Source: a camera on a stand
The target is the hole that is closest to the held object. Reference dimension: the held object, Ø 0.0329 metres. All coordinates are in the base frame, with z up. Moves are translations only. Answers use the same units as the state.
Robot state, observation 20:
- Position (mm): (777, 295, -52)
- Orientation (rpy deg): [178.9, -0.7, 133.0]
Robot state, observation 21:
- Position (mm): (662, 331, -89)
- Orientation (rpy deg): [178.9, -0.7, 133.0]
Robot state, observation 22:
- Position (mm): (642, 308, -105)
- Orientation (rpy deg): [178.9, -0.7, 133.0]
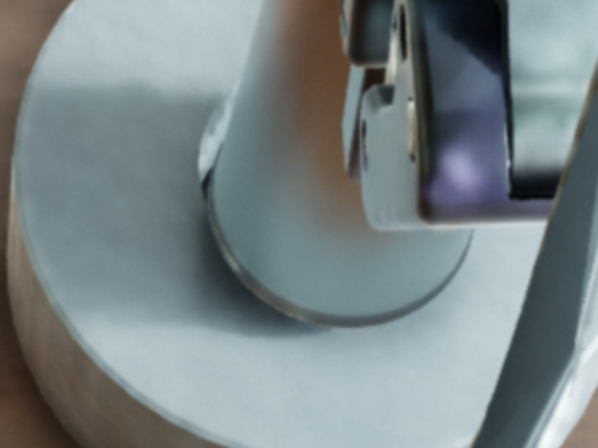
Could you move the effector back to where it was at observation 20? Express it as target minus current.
(135, -13, 53)
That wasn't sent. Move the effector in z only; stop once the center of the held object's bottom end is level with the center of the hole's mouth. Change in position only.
(0, 0, -4)
